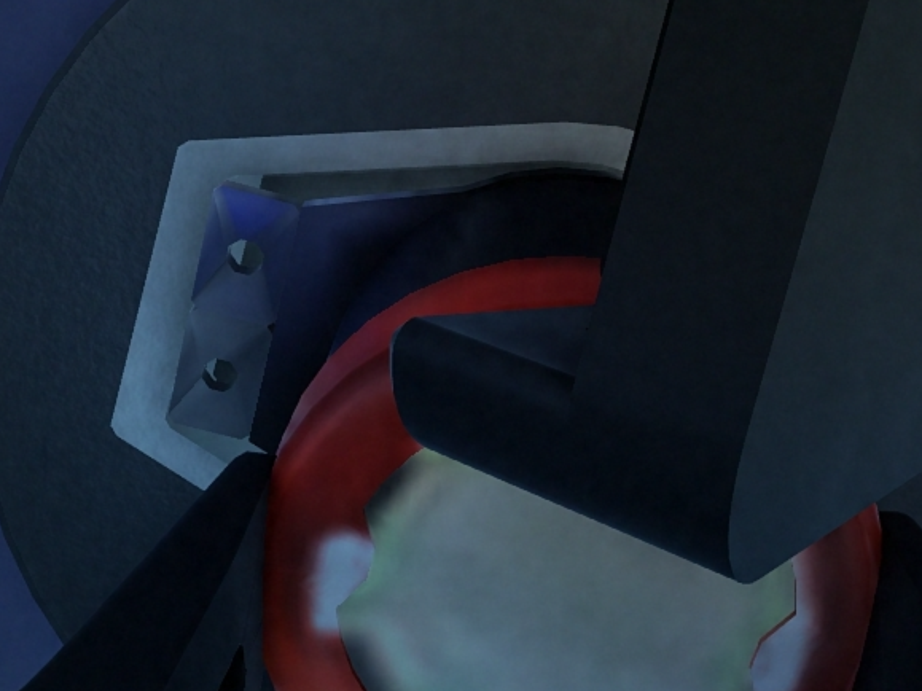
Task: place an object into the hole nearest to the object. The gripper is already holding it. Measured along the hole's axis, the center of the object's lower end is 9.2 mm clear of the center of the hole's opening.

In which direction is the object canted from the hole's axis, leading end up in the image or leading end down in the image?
up
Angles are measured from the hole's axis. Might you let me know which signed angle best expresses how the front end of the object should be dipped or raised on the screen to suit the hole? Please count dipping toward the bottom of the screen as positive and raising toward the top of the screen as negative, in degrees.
+13.2°
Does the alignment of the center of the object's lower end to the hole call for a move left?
yes
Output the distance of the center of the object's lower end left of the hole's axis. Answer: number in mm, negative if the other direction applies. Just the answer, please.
-0.8
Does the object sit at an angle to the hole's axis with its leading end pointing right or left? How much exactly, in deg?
right, 0.9°
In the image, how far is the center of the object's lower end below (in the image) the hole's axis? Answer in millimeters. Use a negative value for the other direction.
-2.8
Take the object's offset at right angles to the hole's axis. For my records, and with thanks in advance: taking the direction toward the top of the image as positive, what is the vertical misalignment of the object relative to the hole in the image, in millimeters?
+2.8 mm
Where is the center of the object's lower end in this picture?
(493, 375)
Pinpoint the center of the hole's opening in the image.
(488, 380)
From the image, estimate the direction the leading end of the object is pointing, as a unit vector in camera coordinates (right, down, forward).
[0.01, -0.35, 0.94]
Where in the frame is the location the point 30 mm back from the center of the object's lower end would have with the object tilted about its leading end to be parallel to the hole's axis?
(486, 454)
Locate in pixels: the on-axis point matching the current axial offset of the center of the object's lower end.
(486, 400)
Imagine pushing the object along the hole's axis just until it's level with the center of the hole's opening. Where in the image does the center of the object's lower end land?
(495, 357)
